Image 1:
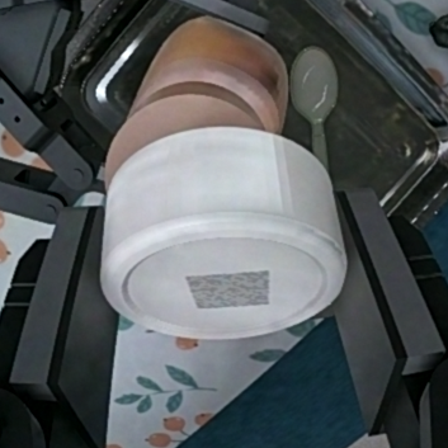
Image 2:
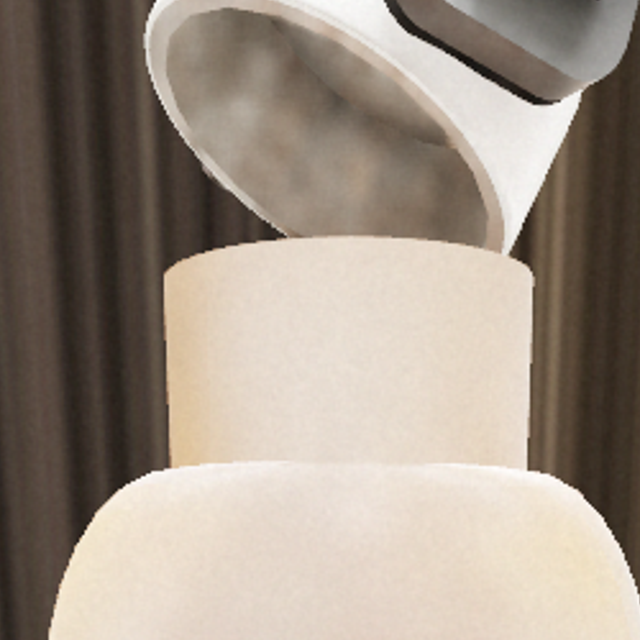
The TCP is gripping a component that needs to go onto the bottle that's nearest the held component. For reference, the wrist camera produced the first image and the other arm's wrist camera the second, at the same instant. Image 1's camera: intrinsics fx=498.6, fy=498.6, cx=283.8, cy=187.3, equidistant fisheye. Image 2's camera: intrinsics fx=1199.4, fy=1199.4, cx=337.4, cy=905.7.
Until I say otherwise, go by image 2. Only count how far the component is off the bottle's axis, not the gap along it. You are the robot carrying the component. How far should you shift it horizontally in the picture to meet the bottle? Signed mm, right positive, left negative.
+2.0 mm

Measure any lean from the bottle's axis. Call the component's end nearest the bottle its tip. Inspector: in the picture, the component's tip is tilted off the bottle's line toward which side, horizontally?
Left

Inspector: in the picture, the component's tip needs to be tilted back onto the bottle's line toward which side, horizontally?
Right

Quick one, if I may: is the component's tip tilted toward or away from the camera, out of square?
Toward

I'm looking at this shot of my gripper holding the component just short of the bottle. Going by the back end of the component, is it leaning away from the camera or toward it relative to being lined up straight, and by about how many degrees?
Away from the camera, 14.0°

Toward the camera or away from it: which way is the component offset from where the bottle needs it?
Away

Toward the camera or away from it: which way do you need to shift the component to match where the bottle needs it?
Toward

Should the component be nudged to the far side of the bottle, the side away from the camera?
No
